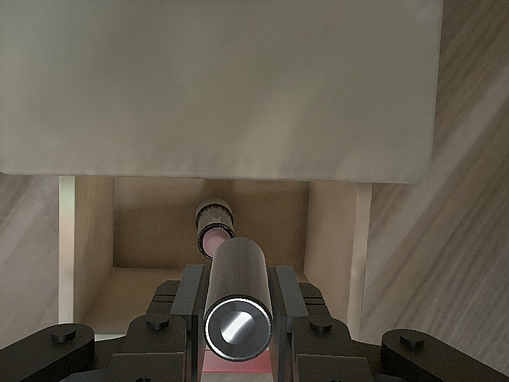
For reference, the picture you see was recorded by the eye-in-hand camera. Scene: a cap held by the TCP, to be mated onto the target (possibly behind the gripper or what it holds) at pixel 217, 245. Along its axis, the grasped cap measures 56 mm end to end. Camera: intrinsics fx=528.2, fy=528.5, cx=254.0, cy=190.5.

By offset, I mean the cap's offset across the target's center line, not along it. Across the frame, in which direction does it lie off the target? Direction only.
right
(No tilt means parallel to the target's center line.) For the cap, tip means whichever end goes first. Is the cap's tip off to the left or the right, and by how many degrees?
The right, 3.6°
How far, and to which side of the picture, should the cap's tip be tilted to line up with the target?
3.6° to the left
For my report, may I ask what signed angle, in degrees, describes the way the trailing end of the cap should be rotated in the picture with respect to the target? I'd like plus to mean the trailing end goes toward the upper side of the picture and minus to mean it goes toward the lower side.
+2.2°
